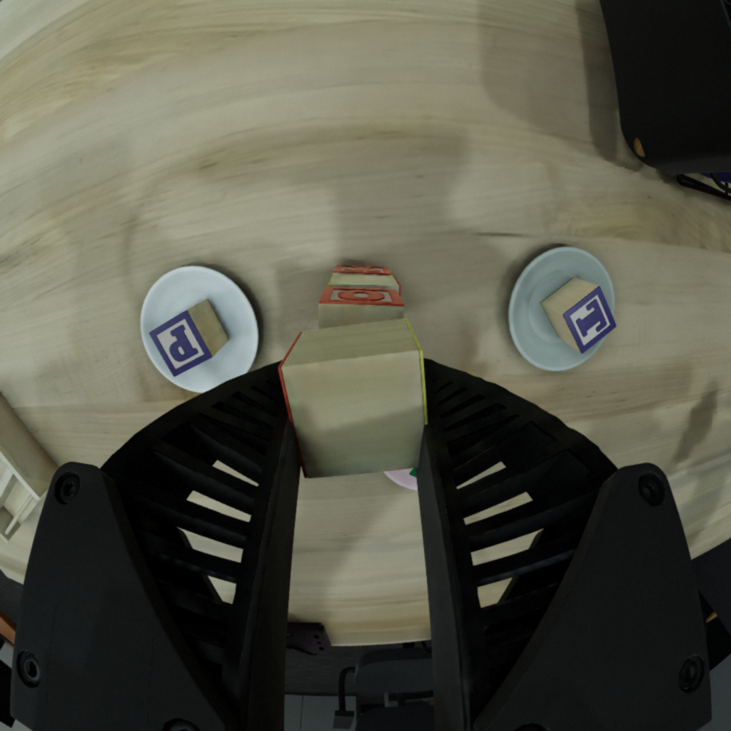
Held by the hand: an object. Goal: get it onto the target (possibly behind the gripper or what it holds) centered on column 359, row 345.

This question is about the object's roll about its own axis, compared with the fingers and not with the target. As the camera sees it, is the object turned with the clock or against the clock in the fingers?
against

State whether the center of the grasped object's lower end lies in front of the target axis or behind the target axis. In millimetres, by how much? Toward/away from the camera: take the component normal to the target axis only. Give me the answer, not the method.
Behind, 1 mm

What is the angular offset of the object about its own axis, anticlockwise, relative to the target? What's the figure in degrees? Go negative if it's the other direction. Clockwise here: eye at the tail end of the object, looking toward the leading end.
10

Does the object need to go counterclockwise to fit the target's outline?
No

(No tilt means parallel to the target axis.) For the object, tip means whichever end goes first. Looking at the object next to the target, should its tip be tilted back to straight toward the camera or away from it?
Its tip should be tilted back toward the camera.

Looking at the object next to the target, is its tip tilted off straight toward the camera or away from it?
Its tip is tilted off away from the camera.
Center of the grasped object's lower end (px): [359, 372]
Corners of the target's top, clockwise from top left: [317, 300], [405, 304], [398, 386], [317, 383]
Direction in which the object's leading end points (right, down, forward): [0.00, -0.35, 0.94]
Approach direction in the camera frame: [-0.02, -0.37, 0.93]
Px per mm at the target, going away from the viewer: 2.7
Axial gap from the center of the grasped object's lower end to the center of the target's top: 23 mm
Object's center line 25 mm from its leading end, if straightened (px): [360, 415]
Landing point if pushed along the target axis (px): [359, 346]
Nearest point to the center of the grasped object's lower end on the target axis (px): [360, 370]
